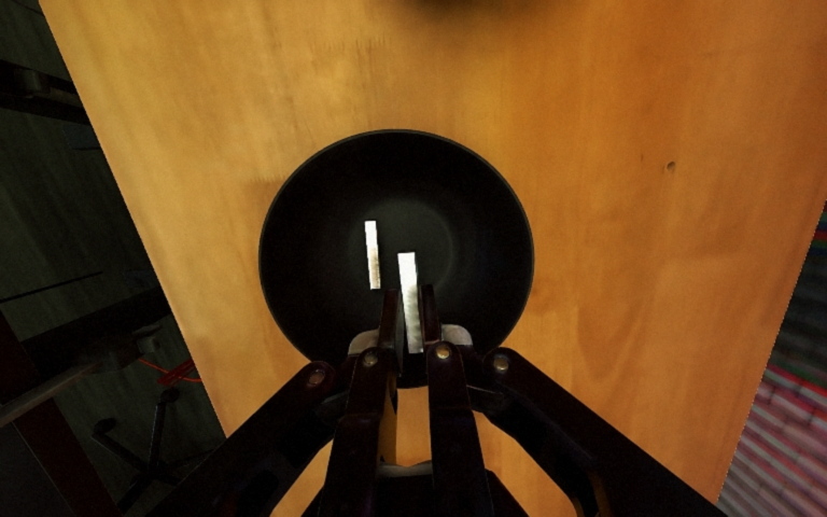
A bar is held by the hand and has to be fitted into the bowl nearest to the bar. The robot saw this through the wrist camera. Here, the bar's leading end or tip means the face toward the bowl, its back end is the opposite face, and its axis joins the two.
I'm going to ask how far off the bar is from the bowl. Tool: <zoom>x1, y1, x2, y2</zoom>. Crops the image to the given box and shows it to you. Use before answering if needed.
<zoom>170, 47, 640, 517</zoom>
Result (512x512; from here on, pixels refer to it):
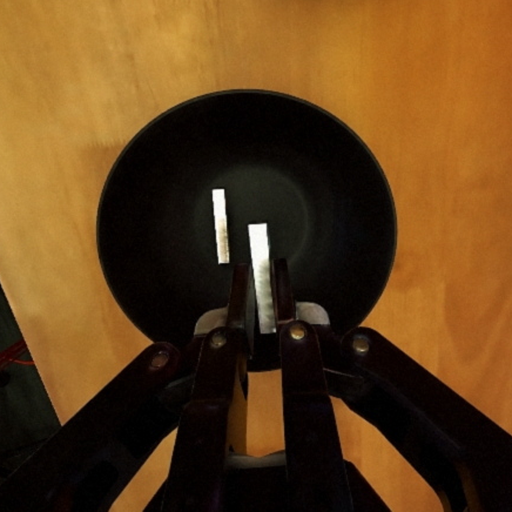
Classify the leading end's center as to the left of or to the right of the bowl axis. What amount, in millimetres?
Right, 6.7 mm
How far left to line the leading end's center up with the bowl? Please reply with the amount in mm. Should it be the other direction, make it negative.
6.7
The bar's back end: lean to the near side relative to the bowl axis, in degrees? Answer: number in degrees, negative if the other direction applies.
7.6
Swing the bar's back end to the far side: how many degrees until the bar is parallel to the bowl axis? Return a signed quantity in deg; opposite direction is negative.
7.6
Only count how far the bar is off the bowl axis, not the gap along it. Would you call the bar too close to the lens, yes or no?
No
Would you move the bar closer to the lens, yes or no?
Yes
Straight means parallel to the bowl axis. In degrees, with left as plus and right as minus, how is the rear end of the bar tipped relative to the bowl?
+3.8°
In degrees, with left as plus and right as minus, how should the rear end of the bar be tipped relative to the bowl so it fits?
-3.8°
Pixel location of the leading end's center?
(264, 272)
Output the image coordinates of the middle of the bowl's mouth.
(251, 252)
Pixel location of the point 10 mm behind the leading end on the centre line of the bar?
(263, 278)
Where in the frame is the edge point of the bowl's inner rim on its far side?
(258, 370)
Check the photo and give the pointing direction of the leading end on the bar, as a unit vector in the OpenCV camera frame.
[0.02, -0.16, 0.99]
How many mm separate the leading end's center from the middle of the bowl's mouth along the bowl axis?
12.1 mm
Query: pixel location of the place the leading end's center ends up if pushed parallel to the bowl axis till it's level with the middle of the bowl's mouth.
(263, 263)
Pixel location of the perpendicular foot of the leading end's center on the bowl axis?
(251, 261)
